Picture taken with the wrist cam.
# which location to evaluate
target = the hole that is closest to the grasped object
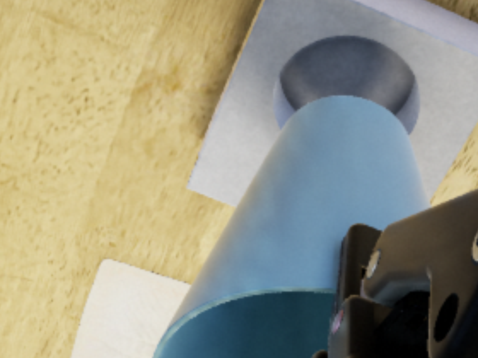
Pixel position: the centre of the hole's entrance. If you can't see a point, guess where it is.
[346, 103]

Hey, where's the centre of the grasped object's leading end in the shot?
[344, 152]

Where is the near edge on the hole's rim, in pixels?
[348, 35]

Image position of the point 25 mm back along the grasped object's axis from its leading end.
[340, 188]

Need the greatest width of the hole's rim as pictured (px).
147

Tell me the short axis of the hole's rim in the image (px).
130

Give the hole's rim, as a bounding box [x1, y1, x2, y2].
[273, 36, 420, 165]

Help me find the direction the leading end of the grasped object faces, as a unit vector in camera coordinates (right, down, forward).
[0.02, -0.42, 0.91]

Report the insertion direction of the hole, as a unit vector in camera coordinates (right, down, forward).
[-0.03, -0.41, 0.91]

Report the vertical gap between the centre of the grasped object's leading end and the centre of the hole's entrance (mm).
22.4

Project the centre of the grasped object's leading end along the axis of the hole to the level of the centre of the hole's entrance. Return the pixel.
[345, 124]

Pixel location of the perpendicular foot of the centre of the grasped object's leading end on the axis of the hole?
[346, 130]

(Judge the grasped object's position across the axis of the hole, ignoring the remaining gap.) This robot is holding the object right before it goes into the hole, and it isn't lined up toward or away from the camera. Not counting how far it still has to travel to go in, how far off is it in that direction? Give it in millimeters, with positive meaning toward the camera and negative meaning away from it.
-10.0 mm

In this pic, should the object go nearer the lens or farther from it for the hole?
Nearer

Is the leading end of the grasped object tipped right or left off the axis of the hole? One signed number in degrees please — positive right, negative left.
+2.8
